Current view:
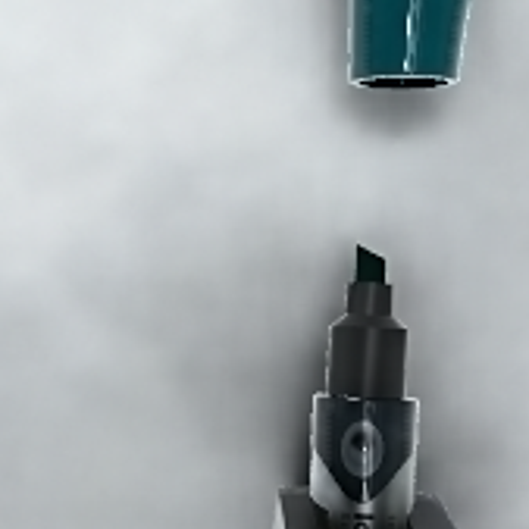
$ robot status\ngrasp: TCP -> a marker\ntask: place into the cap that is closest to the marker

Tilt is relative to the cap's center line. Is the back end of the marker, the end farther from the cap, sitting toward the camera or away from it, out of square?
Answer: Toward the camera
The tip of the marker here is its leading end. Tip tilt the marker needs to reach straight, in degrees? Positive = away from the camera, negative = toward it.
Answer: -8°
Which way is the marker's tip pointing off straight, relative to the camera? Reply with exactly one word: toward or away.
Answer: away
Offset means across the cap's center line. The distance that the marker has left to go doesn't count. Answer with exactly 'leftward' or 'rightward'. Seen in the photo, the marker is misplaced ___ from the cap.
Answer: leftward
